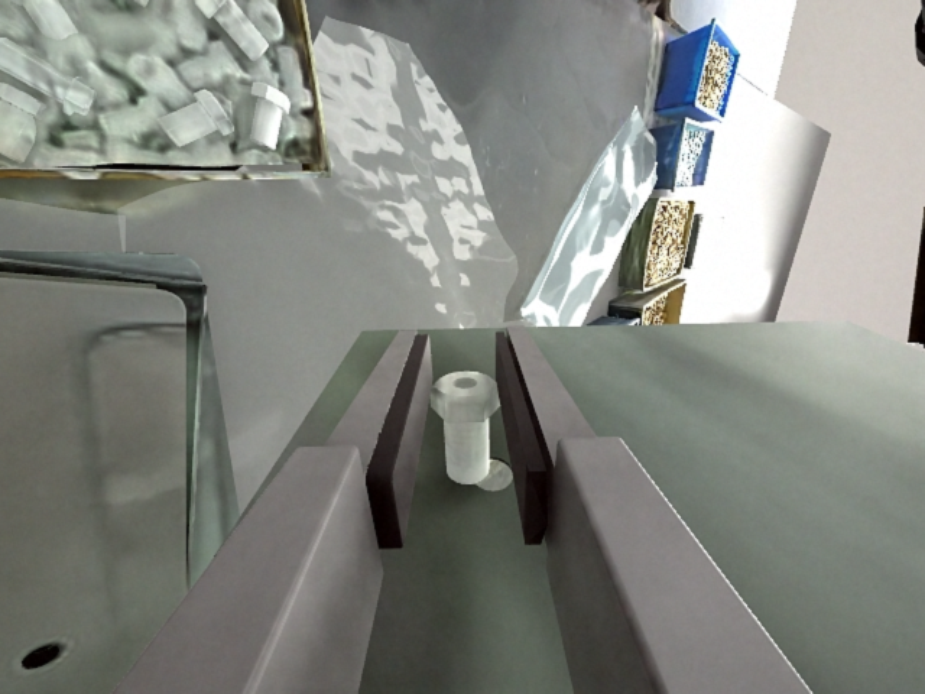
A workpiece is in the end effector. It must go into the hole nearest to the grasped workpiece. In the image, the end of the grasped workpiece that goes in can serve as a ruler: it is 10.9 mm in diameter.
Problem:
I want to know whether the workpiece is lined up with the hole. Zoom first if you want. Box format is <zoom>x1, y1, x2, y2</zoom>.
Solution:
<zoom>340, 330, 560, 550</zoom>
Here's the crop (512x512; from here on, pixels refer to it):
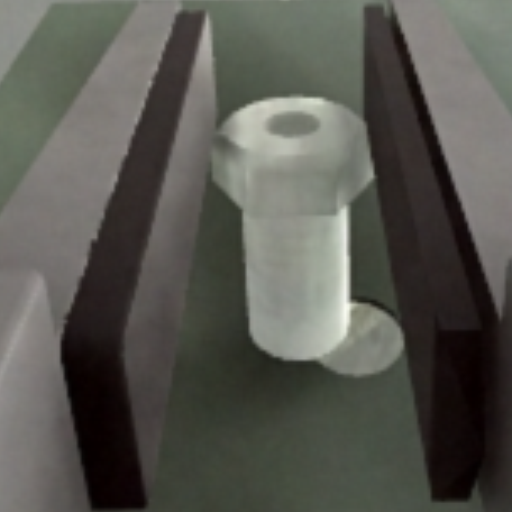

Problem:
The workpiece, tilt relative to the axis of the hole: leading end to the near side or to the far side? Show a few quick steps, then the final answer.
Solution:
Leading end at (299, 328)
20 mm back along its center line: (293, 168)
If it were straight, that would be at (294, 185)
The difference has a component of 19.0 px to the far side
At about 6.25 px/mm, that's 19.0 / 6.25 = 3.0 mm
Its tail end leans asin(3.0 / 20) = 9° that way, so its leading end points to the near side
Final answer: near side

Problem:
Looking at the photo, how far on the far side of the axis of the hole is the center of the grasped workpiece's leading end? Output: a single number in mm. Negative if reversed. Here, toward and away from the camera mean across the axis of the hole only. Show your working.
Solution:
Leading end at (299, 328), hole at (355, 334)
Gap along the axis ≈ 3.7 mm
Pushed straight in, it lands at (299, 352)
Its miss has a component of 18.1 px to the near side
Scale that way ≈ 7.12 px/mm
Offset = 18.1 / 7.12 = 2.5 mm
Final answer: -2.5

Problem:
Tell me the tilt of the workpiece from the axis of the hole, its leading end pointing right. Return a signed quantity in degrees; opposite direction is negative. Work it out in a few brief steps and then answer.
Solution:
Leading end at (299, 328)
20 mm back along its center line: (293, 168)
If it were straight, that would be at (294, 185)
The difference has a component of 1.4 px left
At about 9.95 px/mm, that's 1.4 / 9.95 = 0.1 mm
Its tail end leans asin(0.1 / 20) = 0° that way
Final answer: 0
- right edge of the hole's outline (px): (404, 334)
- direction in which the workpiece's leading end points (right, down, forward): [0.03, 0.94, 0.33]
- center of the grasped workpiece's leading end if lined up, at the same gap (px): (355, 311)
